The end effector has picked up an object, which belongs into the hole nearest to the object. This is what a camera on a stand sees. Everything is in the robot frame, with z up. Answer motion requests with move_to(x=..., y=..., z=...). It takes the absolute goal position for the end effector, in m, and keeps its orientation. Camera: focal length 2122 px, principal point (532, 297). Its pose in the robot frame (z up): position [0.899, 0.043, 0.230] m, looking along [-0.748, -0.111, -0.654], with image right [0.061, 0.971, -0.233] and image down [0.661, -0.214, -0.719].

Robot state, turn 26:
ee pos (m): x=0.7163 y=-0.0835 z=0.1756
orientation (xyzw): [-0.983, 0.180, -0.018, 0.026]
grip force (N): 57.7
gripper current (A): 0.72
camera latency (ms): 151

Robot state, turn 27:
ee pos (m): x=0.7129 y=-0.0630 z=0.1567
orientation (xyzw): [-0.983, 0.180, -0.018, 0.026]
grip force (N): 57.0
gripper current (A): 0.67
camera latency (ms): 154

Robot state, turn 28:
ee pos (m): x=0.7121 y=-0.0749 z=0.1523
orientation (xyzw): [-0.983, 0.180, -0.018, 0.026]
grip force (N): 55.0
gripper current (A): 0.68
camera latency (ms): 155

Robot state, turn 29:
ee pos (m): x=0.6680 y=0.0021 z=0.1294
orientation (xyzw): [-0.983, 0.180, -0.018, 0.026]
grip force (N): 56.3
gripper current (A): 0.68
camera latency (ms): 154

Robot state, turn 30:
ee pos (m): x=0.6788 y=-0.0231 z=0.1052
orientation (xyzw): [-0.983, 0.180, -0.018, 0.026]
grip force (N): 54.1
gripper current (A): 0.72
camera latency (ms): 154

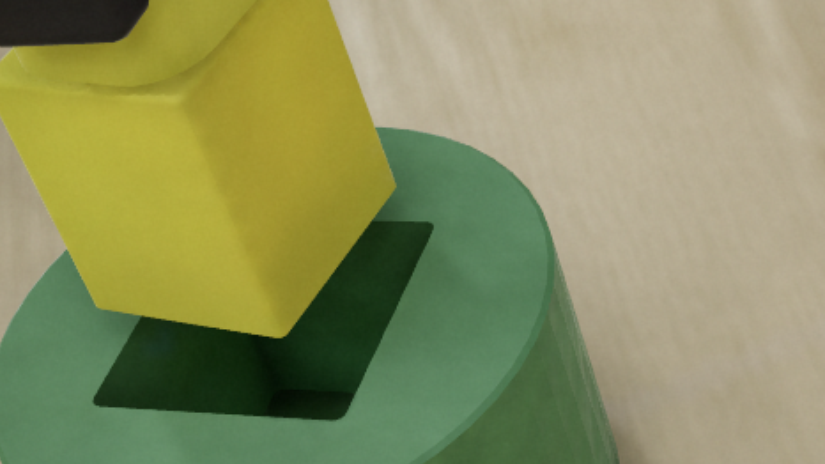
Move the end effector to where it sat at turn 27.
move_to(x=0.7129, y=-0.0630, z=0.1567)
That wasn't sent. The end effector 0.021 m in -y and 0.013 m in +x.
move_to(x=0.6918, y=-0.0441, z=0.1052)
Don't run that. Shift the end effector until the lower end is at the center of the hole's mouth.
move_to(x=0.6864, y=-0.0221, z=0.0997)
